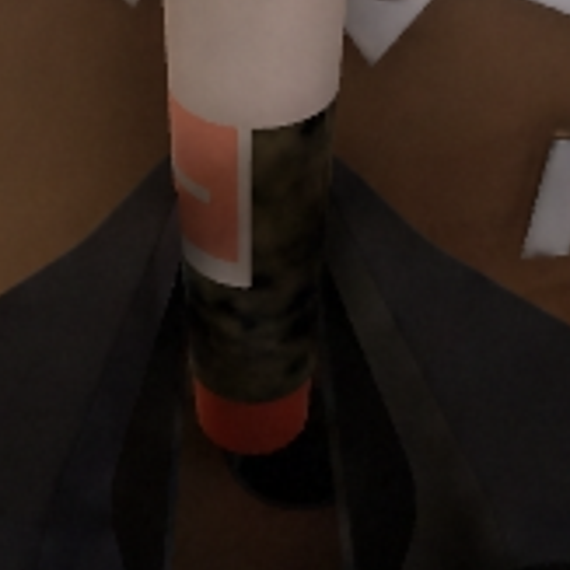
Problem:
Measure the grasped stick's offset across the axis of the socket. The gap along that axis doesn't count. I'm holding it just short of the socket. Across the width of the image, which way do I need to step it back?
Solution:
To the right.
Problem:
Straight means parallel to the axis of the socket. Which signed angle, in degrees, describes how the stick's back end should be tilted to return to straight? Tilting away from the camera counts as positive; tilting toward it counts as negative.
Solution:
-3.9°
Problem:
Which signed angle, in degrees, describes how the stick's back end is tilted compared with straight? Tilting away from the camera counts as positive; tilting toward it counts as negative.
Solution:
+3.9°
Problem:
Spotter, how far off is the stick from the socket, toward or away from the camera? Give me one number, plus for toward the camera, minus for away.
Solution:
-5 mm
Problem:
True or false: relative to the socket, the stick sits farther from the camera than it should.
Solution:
True
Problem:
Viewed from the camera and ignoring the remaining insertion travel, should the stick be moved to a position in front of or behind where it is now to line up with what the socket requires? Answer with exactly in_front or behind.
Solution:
in_front
